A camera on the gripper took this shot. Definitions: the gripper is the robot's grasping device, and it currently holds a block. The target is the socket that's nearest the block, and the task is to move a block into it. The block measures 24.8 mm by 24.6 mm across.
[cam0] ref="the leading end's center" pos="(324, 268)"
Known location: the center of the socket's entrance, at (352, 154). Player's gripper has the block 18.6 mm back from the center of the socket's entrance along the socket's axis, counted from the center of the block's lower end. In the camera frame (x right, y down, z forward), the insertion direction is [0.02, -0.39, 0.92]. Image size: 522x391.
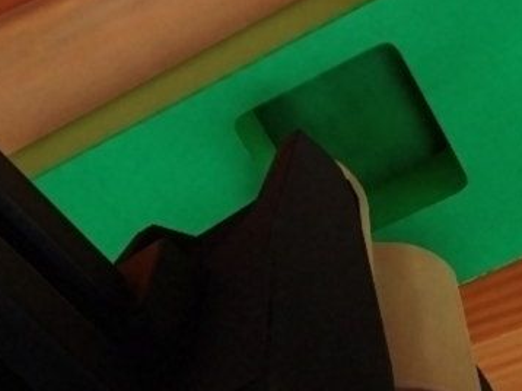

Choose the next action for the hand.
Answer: Swing the block's tail end 4 degrees toward the viewer, pivoting on its leading end. Roll it 14 degrees clockwise, as seen from its tail end. Shift the block 4.9 mm to the right and 7.3 mm toward the viewer. Then push it straight in.
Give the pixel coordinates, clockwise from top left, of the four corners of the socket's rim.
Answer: (228, 120), (393, 35), (472, 186), (315, 259)
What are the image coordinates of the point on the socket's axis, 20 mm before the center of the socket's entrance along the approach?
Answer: (359, 221)
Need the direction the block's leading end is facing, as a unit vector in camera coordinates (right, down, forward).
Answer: [0.04, -0.45, 0.89]
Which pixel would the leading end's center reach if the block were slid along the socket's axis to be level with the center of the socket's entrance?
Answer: (321, 201)
